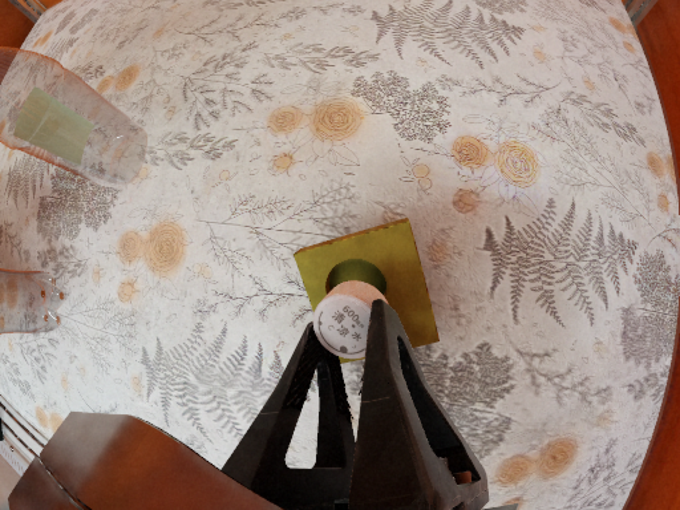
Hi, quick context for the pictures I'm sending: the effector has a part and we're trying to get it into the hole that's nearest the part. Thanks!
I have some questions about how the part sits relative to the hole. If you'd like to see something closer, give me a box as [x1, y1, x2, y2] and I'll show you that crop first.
[270, 220, 430, 380]
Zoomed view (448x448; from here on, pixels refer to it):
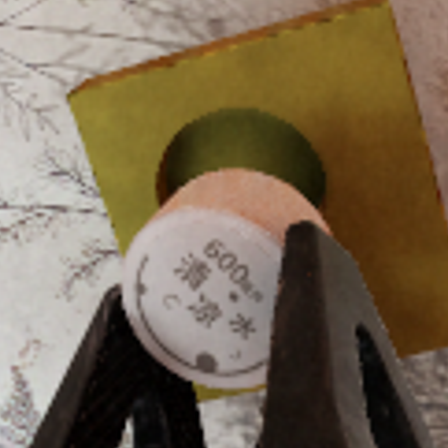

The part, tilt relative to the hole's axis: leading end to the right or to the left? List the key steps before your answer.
Leading end at [244, 260]
10 mm back along its center line: [223, 288]
If it were straight, that would be at [238, 287]
The difference has a component of 14.2 px to the left
At about 7.04 px/mm, that's 14.2 / 7.04 = 2.0 mm
Its rear end leans asin(2.0 / 10) = 12° that way, so its leading end points to the right
Final answer: right

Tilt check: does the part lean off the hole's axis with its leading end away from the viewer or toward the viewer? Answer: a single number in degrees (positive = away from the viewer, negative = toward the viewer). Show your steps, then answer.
If it were straight, the part would be seen about 24° from end-on
It's seen about 30° from end-on
Its rear end leans 30 - 24 = 6° away from the viewer, so its leading end points toward the viewer
Final answer: -6

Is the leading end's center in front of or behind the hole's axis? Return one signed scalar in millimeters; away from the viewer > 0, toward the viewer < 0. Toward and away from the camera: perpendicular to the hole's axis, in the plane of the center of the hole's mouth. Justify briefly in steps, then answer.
Leading end at [244, 260], hole at [240, 192]
Gap along the axis ≈ 22.6 mm
Pushed straight in, it lands at [257, 209]
Its miss has a component of 12.6 px away from the viewer
Scale that way ≈ 5.41 px/mm
Offset = 12.6 / 5.41 = 2.3 mm
Final answer: 2.3

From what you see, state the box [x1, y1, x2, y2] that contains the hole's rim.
[156, 107, 326, 271]

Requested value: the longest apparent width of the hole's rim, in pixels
171 px

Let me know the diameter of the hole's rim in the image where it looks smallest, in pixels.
161 px

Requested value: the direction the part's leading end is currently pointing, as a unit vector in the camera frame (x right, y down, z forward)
[0.36, -0.24, 0.90]

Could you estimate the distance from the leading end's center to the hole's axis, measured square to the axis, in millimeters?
4.4 mm
